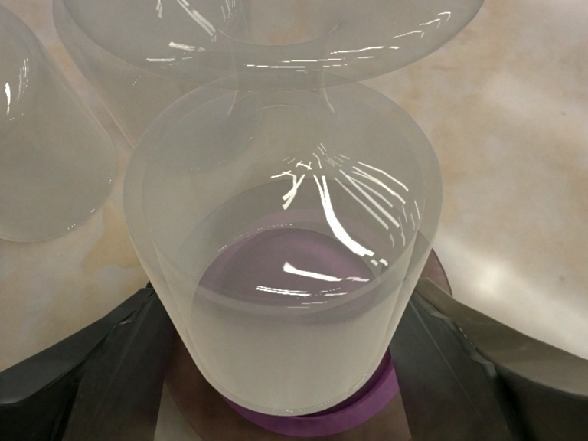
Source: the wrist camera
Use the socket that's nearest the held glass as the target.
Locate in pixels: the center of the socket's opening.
[306, 313]

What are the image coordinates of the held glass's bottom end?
[288, 307]

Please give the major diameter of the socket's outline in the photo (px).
198

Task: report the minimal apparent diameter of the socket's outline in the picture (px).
195

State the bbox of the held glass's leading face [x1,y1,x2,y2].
[185, 225, 391, 415]

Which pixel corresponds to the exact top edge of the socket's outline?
[305, 221]

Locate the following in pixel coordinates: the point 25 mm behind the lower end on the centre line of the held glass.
[286, 270]

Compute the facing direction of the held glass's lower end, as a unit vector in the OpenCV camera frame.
[0.00, 0.59, 0.81]

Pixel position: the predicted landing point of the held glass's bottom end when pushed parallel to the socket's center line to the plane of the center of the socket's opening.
[288, 312]

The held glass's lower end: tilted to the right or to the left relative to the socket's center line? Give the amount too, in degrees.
0 deg

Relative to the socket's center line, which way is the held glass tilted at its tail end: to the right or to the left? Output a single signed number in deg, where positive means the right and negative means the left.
0

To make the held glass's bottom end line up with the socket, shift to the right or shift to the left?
right

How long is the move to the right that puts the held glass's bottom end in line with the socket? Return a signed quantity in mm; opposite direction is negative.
7

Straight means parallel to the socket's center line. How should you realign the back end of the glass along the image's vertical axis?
Tilt it down
